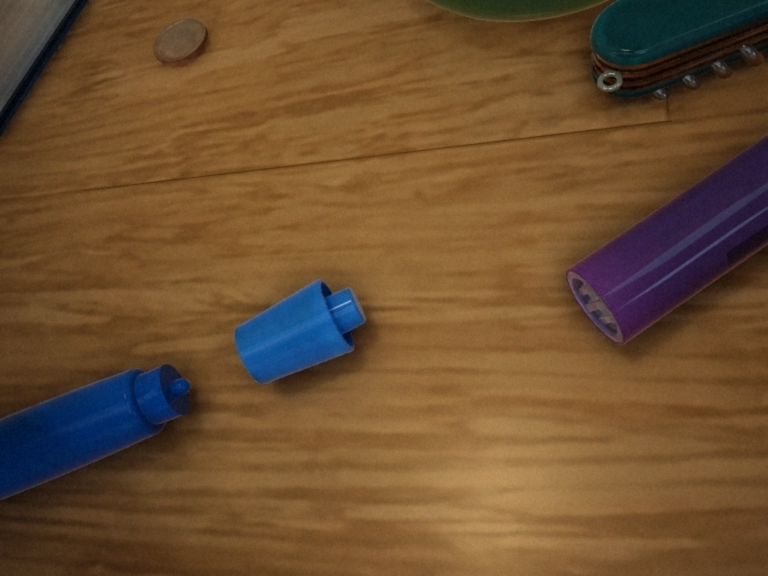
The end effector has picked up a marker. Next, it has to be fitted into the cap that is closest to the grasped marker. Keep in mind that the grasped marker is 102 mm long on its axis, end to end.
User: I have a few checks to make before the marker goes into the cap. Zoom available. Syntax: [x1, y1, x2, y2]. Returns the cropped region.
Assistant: [10, 190, 350, 530]
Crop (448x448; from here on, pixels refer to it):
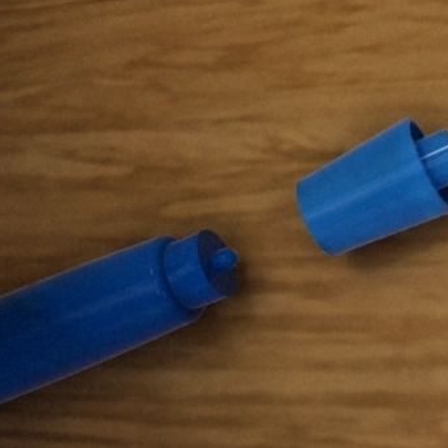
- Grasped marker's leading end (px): (236, 254)
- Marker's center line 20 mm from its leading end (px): (135, 295)
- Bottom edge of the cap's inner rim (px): (332, 252)
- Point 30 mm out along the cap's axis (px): (164, 291)
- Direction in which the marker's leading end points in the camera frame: [0.92, -0.37, -0.11]
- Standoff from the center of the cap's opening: 15.5 mm
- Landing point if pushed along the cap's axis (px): (315, 217)
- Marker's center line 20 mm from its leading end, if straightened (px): (135, 302)

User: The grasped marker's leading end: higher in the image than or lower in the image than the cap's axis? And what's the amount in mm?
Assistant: Higher, 0.3 mm

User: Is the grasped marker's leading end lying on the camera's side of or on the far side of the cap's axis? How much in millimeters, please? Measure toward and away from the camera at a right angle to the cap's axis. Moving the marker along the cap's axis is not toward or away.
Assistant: Camera's side, 0.1 mm

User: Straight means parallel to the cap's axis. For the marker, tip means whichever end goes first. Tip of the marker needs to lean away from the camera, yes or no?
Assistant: Yes

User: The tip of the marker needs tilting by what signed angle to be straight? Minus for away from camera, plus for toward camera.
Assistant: -2°
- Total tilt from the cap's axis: 4°
